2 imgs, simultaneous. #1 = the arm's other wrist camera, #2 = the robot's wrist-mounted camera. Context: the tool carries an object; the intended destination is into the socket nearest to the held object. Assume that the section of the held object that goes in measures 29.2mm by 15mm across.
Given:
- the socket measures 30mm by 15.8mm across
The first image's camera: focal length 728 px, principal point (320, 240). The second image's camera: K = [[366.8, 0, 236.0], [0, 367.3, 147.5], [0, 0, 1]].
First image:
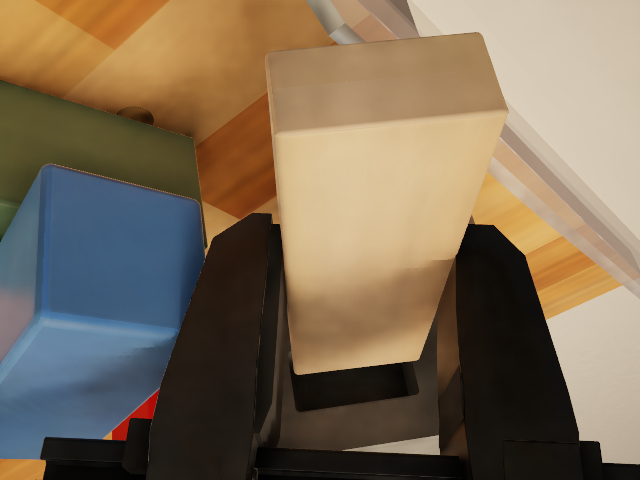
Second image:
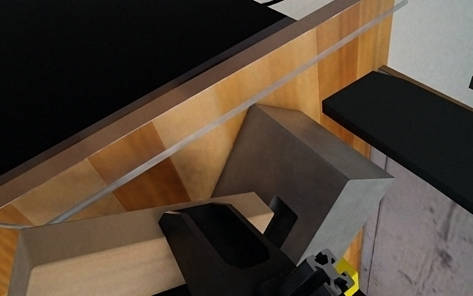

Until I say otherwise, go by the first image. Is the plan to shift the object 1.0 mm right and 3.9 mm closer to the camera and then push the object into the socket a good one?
No. Swing the object's back end 2.1° farther from the camera, pivoting on its leading end. Then make that move, and slide it straight in.

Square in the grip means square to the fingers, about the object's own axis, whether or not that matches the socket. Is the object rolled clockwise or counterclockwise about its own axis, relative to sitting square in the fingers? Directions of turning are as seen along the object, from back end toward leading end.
counterclockwise
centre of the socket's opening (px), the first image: (352, 372)
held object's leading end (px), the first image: (352, 339)
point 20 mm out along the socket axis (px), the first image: (357, 336)
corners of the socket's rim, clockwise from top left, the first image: (287, 351), (405, 334), (420, 394), (296, 412)
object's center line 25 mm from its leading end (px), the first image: (357, 290)
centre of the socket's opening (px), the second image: (272, 231)
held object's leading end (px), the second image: (250, 227)
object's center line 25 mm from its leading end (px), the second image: (205, 236)
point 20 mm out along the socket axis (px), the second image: (239, 236)
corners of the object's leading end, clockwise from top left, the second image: (254, 190), (275, 213), (247, 263), (229, 239)
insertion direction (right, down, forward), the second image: [0.74, 0.04, 0.67]
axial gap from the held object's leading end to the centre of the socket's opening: 10.1 mm
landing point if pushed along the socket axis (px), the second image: (266, 224)
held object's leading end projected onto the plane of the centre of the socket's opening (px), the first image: (350, 357)
